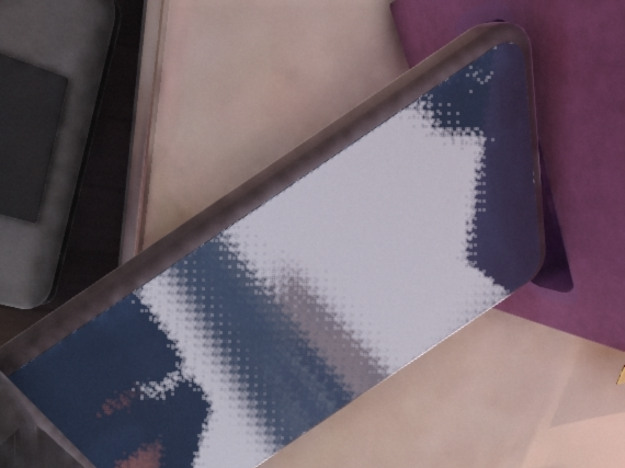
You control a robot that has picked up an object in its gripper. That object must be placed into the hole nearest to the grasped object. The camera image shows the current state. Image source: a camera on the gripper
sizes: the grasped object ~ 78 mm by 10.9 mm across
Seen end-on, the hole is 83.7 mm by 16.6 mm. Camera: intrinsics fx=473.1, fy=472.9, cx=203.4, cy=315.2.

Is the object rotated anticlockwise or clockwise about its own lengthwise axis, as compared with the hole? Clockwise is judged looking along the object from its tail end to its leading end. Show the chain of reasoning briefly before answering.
Across its leading end, its midline runs from [516, 24] to [536, 255]
Matched to the hole, that would run from [486, 29] to [561, 263]
So it's rolled about 14° clockwise
So: Clockwise
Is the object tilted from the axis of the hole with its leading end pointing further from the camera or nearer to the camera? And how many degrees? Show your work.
If it were straight, the object would be seen about 50° from end-on
It's seen about 53° from end-on
Its tail end leans 53 - 50 = 3° further from the camera, so its leading end points nearer to the camera
So: Nearer, 3°
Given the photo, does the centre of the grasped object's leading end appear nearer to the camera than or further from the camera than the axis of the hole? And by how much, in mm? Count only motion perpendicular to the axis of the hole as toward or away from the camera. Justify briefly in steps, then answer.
Leading end at [527, 157], hole at [520, 170]
Gap along the axis ≈ 4.8 mm
Pushed straight in, it lands at [542, 148]
Its miss has a component of 30.3 px nearer to the camera
Scale that way ≈ 2.86 px/mm
Offset = 30.3 / 2.86 = 10.6 mm
So: Nearer, 10.6 mm
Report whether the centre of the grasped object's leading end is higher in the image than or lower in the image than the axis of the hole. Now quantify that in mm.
Higher, 2.1 mm
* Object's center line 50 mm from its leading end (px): [373, 262]
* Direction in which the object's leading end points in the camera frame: [0.83, -0.56, 0.00]
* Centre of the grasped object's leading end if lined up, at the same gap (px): [507, 179]
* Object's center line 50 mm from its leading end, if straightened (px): [371, 252]
